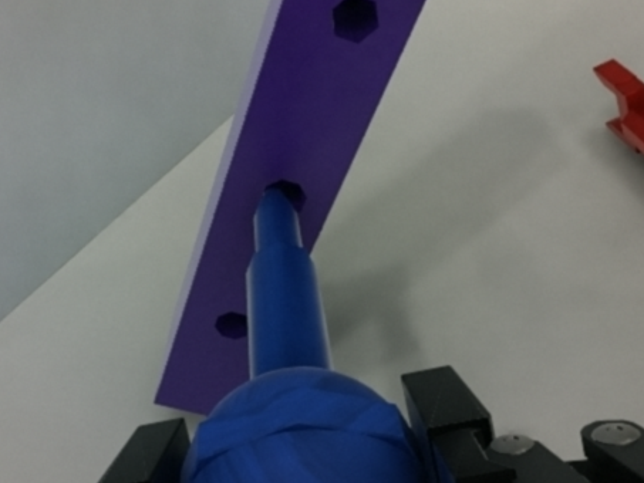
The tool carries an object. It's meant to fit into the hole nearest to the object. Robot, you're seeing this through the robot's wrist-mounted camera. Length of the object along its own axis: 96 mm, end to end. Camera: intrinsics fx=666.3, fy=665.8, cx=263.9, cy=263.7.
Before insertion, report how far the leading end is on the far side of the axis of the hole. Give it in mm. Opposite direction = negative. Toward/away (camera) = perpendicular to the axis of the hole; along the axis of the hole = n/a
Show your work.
Leading end at (273, 195), hole at (283, 199)
Gap along the axis ≈ 4.4 mm
Pushed straight in, it lands at (273, 185)
Its miss has a component of 13.3 px toward the camera
Scale that way ≈ 3.49 px/mm
Offset = 13.3 / 3.49 = 3.8 mm
So: -3.8
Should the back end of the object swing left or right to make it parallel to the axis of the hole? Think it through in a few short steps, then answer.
Leading end at (273, 195)
50 mm back along its center line: (289, 344)
If it were straight, that would be at (263, 351)
The difference has a component of 25.4 px right
At about 5.7 px/mm, that's 25.4 / 5.7 = 4.5 mm
Its back end leans asin(4.5 / 50) = 5° that way, so its leading end points left
So: left
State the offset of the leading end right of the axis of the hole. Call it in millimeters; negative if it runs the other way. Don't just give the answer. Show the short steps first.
Leading end at (273, 195), hole at (283, 199)
Gap along the axis ≈ 4.4 mm
Pushed straight in, it lands at (273, 185)
Its miss has a component of 10.7 px left
Scale that way ≈ 4.14 px/mm
Offset = 10.7 / 4.14 = 2.6 mm
So: -2.6
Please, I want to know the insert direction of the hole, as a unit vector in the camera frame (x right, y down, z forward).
[0.05, -0.63, 0.77]
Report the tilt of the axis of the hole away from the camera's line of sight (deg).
34°
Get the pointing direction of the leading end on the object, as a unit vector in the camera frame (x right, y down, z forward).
[-0.04, -0.60, 0.80]
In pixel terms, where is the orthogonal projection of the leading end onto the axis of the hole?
(283, 209)
